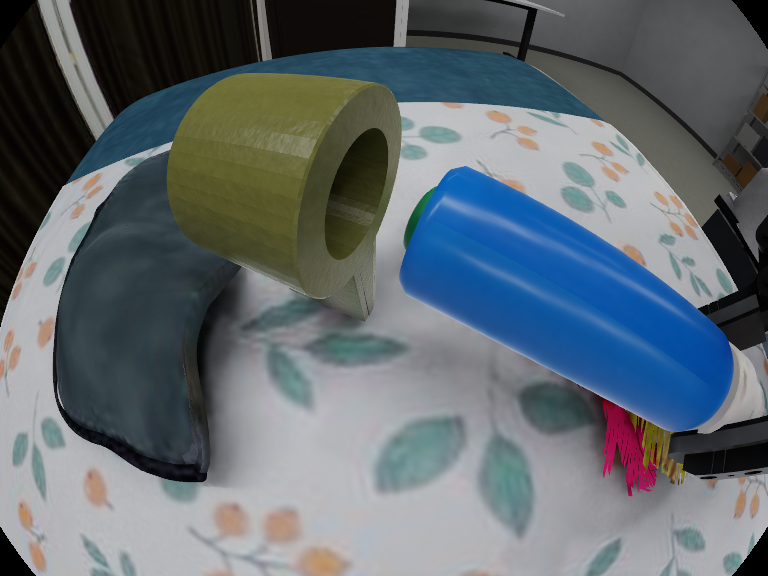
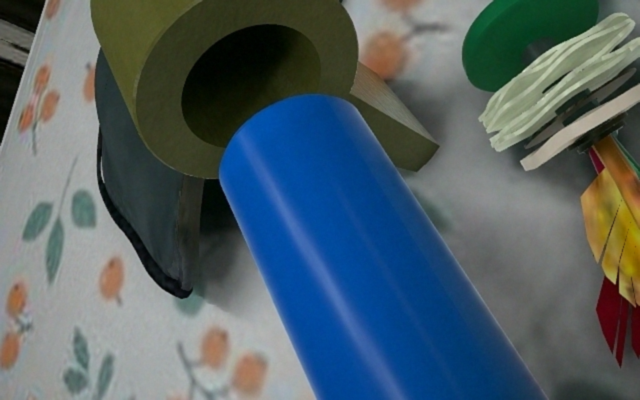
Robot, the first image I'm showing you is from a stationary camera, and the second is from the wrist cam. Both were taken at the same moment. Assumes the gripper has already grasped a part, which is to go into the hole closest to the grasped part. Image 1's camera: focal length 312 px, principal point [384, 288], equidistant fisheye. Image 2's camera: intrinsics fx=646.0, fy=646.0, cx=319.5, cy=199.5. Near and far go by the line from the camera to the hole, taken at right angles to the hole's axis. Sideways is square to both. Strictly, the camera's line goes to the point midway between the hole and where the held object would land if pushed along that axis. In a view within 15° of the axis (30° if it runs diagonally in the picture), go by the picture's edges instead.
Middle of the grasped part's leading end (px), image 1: [428, 226]
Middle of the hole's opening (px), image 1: [360, 195]
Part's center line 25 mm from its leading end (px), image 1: [518, 272]
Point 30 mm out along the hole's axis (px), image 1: [473, 232]
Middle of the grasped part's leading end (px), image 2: [288, 146]
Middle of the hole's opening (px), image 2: [253, 90]
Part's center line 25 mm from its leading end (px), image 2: [335, 231]
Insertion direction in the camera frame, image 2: [-0.44, -0.68, 0.59]
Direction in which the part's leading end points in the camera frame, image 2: [-0.41, -0.75, 0.52]
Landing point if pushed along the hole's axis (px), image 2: [256, 97]
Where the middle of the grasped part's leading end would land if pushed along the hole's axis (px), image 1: [359, 203]
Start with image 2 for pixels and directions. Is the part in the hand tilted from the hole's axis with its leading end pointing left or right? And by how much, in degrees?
3 deg right
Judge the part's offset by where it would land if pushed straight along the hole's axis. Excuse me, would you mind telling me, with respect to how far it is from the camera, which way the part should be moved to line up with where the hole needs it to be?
Nearer the camera
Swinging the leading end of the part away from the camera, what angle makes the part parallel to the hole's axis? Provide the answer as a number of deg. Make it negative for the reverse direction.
5
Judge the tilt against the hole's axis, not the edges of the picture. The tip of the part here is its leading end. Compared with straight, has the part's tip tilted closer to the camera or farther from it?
Closer to the camera.
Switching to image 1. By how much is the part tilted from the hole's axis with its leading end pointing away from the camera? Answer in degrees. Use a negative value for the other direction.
1
